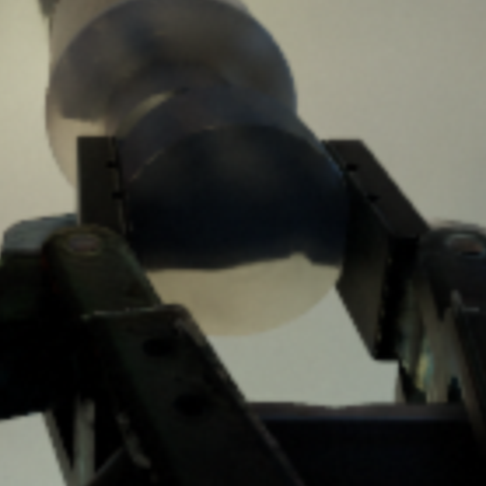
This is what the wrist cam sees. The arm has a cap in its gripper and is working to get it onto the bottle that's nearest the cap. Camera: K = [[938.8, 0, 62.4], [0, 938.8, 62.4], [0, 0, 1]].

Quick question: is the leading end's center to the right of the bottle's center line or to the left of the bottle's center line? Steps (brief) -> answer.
Leading end at (216, 183), bottle at (185, 162)
Gap along the axis ≈ 16.2 mm
Pushed straight on, it lands at (203, 148)
Its miss has a component of 21.8 px right
Scale that way ≈ 5.06 px/mm
Offset = 21.8 / 5.06 = 4.3 mm
So: Right

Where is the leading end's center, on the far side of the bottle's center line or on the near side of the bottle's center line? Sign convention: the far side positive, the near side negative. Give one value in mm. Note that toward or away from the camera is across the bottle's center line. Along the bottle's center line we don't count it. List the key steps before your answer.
Leading end at (216, 183), bottle at (185, 162)
Gap along the axis ≈ 16.2 mm
Pushed straight on, it lands at (203, 148)
Its miss has a component of 7.3 px to the near side
Scale that way ≈ 4.61 px/mm
Offset = 7.3 / 4.61 = 1.6 mm
So: -1.6
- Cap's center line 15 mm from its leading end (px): (230, 223)
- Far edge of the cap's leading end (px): (245, 270)
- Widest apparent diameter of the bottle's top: 158 px
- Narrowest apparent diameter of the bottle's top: 142 px
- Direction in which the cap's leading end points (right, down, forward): [0.00, -0.33, 0.95]
